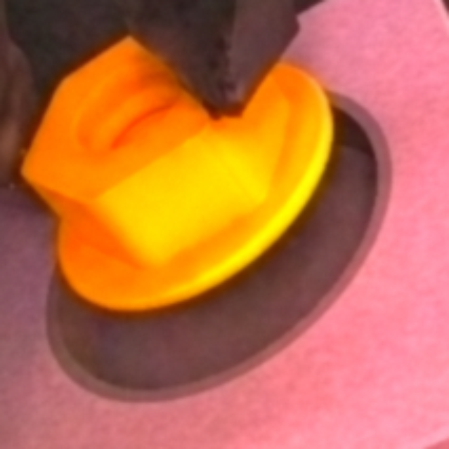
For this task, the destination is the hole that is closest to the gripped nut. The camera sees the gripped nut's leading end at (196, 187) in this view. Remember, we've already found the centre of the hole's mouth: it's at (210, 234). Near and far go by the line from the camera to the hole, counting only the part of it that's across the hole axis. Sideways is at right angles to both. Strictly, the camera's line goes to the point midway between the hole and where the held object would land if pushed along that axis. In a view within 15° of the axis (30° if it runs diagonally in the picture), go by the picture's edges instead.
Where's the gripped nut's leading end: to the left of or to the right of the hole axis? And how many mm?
2.0 mm right
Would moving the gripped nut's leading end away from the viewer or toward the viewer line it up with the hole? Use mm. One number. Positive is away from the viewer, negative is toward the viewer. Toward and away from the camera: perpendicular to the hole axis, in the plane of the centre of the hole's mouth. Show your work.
Leading end at (196, 187), hole at (210, 234)
Gap along the axis ≈ 3.2 mm
Pushed straight in, it lands at (211, 207)
Its miss has a component of 20.2 px away from the viewer
Scale that way ≈ 5.46 px/mm
Offset = 20.2 / 5.46 = 3.7 mm
Final answer: -3.7
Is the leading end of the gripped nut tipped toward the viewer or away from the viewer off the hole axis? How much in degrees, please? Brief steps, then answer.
If it were straight, the gripped nut would be seen about 56° from end-on
It's seen about 57° from end-on
Its tail end leans 57 - 56 = 1° away from the viewer, so its leading end points toward the viewer
Final answer: 1° toward
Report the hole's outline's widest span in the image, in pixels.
370
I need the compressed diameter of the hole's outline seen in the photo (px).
225
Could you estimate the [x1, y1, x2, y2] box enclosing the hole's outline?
[57, 97, 377, 389]
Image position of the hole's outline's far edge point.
(147, 154)
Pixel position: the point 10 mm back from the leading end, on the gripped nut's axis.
(143, 122)
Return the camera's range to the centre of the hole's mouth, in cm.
13.4 cm
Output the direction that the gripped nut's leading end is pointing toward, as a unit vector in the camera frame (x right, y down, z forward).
[0.42, 0.52, 0.74]
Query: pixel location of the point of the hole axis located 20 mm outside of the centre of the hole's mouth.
(101, 102)
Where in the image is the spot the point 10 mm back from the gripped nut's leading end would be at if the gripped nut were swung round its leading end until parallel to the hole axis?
(144, 123)
